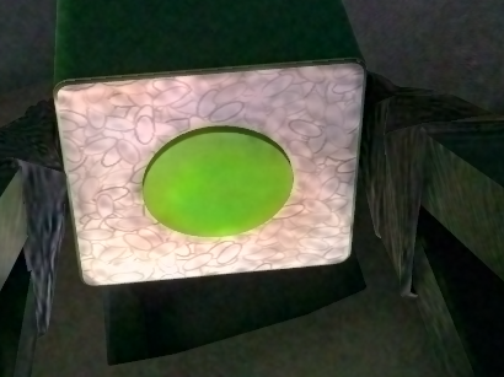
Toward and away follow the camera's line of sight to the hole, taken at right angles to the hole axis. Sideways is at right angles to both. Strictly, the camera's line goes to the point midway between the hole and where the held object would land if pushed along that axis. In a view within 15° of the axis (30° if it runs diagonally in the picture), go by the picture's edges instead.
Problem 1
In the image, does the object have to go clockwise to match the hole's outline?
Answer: No.
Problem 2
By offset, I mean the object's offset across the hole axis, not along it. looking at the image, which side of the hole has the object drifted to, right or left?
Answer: right
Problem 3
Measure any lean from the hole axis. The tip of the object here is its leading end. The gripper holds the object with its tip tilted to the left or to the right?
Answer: The tip is tilted to the left.
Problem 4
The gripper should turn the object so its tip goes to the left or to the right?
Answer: So the tip goes to the right.
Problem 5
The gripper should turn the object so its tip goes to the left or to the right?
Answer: So the tip goes to the right.
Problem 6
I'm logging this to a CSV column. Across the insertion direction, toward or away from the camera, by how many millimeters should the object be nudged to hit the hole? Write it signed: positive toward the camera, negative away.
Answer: -2
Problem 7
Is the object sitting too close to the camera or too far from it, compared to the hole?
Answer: Too close
